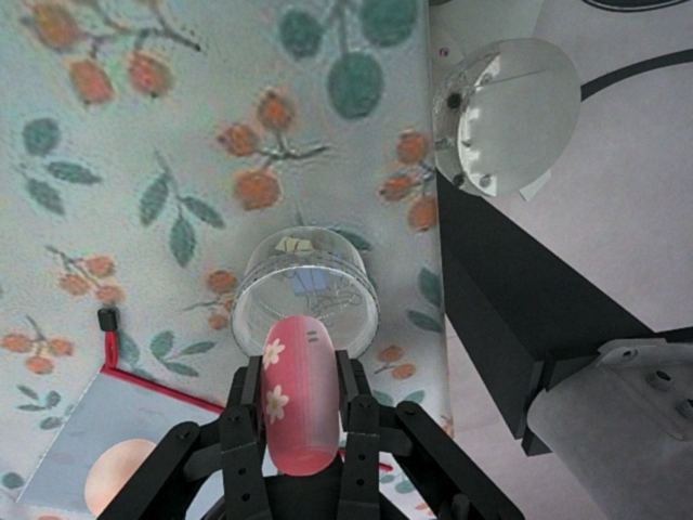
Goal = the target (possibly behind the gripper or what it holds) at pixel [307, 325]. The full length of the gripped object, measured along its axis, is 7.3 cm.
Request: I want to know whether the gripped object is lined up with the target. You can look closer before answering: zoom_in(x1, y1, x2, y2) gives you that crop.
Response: zoom_in(20, 160, 380, 520)
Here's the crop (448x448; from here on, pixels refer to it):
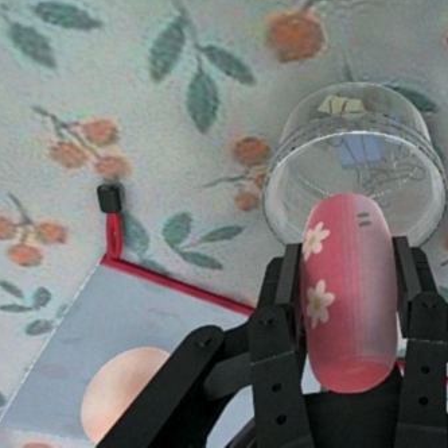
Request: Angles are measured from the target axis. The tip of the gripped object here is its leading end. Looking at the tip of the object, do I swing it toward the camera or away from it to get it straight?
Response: Away
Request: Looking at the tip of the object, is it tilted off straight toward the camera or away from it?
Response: Toward
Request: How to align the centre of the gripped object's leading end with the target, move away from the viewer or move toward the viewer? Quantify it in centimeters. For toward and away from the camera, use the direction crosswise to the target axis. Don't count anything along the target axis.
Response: away, 0.6 cm
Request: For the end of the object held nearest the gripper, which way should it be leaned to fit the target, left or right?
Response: left
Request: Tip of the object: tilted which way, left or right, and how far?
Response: 4° to the left
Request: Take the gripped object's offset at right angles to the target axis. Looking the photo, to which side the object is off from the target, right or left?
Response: Left
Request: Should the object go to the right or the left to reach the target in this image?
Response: The right
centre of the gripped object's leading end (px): (345, 215)
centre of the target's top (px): (357, 205)
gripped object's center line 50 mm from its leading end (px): (351, 321)
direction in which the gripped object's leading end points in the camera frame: [-0.16, -0.66, 0.74]
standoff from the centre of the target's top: 1.3 cm
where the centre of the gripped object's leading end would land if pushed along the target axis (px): (345, 197)
